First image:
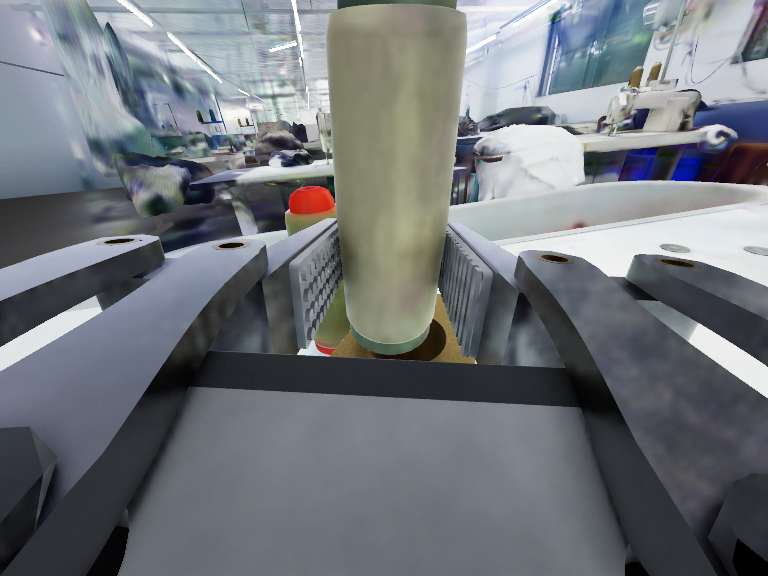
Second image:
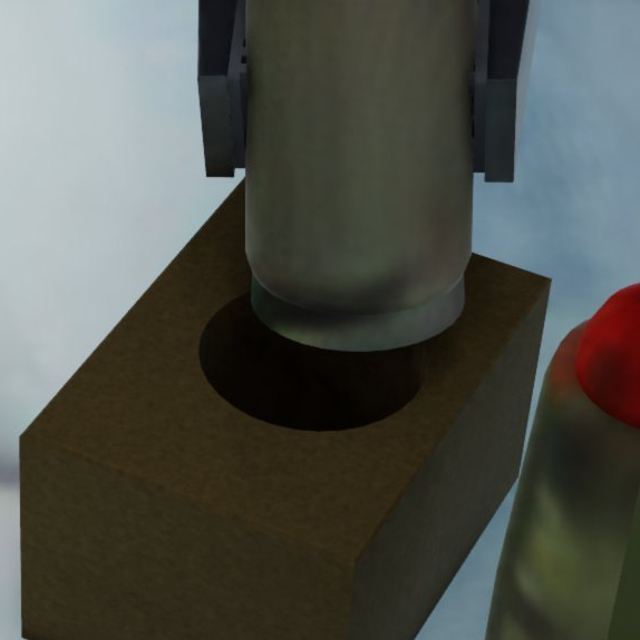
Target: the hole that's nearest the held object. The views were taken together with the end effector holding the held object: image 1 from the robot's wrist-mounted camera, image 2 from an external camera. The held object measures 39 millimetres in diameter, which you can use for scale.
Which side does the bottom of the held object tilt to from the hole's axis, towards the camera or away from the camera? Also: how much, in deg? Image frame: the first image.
10° away
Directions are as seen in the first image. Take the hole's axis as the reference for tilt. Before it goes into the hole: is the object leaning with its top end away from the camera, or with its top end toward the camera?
toward
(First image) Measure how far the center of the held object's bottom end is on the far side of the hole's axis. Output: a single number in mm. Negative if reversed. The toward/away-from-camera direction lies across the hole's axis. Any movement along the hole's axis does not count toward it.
-3
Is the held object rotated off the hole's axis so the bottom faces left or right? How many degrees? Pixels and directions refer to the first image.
4° left
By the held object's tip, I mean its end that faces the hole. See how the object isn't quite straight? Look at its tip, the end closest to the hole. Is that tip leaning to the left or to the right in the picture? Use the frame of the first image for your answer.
Left
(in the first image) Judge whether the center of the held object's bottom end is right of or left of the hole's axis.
left
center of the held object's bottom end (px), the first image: x=389, y=321
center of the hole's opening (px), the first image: x=404, y=335
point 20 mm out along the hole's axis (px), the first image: x=403, y=302
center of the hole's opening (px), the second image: x=313, y=354
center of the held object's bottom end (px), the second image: x=357, y=297
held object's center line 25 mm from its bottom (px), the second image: x=359, y=169
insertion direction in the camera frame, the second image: [-0.01, 0.74, 0.67]
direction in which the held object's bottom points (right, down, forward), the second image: [0.04, 0.84, 0.53]
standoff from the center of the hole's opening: 11 mm
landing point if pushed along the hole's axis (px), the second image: x=352, y=346
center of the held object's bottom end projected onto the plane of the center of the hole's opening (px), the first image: x=391, y=340
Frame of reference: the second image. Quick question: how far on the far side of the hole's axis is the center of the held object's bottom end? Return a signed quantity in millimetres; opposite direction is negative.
+3
